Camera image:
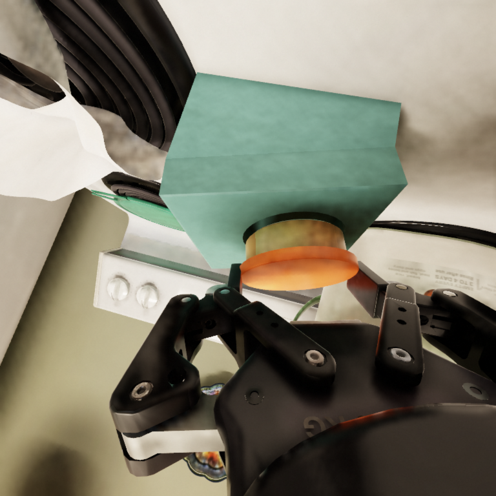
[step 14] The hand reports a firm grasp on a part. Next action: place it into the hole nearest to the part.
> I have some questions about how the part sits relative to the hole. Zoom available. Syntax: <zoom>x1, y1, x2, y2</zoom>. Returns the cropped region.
<zoom>230, 130, 430, 330</zoom>
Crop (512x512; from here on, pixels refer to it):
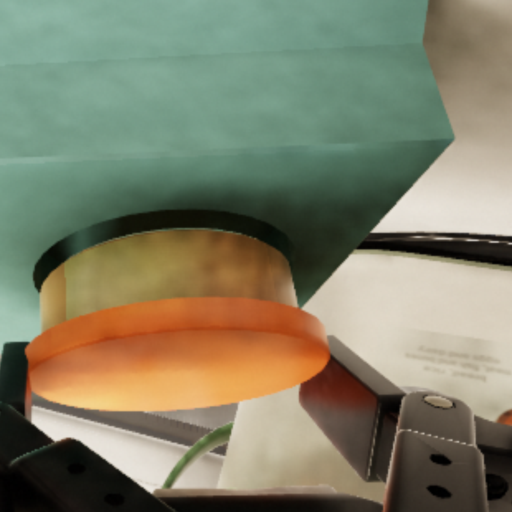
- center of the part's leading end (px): (160, 286)
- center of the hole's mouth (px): (159, 277)
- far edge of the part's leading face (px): (163, 326)
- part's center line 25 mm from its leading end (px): (169, 371)
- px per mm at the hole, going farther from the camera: 1.5
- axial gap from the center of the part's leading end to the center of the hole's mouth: 1 mm
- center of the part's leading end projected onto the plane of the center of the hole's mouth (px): (160, 282)
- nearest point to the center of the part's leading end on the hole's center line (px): (159, 280)
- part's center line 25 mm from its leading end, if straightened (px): (167, 371)
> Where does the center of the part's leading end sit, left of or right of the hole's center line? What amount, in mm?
0 mm
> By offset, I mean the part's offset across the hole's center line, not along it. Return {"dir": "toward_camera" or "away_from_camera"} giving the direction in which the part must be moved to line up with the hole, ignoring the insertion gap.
{"dir": "toward_camera"}
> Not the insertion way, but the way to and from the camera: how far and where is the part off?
4 mm too far from the camera
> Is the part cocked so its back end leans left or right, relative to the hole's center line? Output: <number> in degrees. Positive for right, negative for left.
1
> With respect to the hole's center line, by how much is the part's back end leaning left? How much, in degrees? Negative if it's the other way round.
-1
